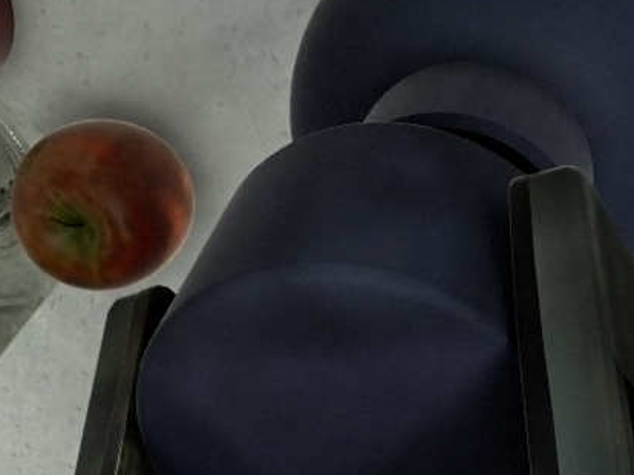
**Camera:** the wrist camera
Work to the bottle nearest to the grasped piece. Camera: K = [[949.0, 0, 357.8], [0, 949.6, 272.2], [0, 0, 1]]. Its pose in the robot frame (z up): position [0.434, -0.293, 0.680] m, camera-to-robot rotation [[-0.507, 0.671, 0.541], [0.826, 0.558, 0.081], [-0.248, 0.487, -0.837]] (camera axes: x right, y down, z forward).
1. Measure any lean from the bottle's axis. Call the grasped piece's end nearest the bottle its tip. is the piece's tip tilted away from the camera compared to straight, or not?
no

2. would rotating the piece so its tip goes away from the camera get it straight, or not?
yes

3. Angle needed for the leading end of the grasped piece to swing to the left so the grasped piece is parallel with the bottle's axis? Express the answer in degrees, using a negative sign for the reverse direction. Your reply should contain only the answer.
-5

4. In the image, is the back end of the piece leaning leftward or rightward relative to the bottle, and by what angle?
Rightward, 5°

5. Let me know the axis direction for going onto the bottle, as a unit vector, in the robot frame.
[0.00, 0.00, -1.00]

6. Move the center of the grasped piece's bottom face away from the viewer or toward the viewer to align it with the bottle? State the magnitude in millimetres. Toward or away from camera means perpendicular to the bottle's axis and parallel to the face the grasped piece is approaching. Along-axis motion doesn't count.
Away, 2.8 mm

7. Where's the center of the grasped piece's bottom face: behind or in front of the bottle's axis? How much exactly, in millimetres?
In front, 2.8 mm

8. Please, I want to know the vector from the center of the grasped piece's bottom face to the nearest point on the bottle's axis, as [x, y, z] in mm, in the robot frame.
[1.7, 4.5, 0.0]

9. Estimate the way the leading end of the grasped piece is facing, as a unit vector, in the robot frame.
[-0.05, -0.10, -0.99]

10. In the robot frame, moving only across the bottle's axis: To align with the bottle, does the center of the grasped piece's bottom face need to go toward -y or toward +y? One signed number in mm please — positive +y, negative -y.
4.5

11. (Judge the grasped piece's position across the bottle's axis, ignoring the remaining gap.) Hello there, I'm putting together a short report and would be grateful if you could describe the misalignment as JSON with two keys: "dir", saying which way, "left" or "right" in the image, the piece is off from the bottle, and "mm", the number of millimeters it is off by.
{"dir": "left", "mm": 3.9}
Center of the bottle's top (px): (446, 242)
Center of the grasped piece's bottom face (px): (395, 283)
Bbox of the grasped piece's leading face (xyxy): [220, 117, 582, 417]
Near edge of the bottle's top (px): (496, 121)
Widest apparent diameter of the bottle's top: 276 px
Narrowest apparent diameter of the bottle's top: 239 px
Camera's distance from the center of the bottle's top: 12.8 cm
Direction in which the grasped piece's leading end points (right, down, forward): [0.19, -0.58, 0.80]
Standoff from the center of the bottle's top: 18.4 mm
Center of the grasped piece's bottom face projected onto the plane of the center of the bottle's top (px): (425, 214)
